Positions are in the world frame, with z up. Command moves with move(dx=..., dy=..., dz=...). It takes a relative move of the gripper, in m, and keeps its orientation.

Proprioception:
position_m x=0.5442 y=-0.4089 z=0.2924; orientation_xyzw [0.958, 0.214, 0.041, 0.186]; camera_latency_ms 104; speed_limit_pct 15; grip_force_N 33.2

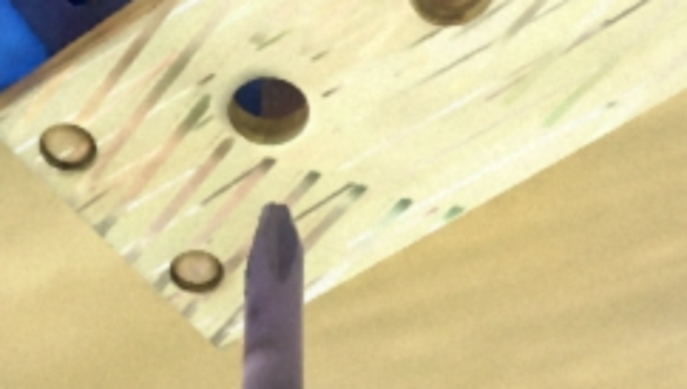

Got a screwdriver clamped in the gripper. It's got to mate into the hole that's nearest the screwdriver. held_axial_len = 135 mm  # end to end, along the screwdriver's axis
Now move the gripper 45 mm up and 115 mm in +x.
move(dx=0.1150, dy=0.0000, dz=0.0450)
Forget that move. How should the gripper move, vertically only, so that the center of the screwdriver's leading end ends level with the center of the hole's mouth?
move(dx=0.0000, dy=0.0000, dz=-0.0244)
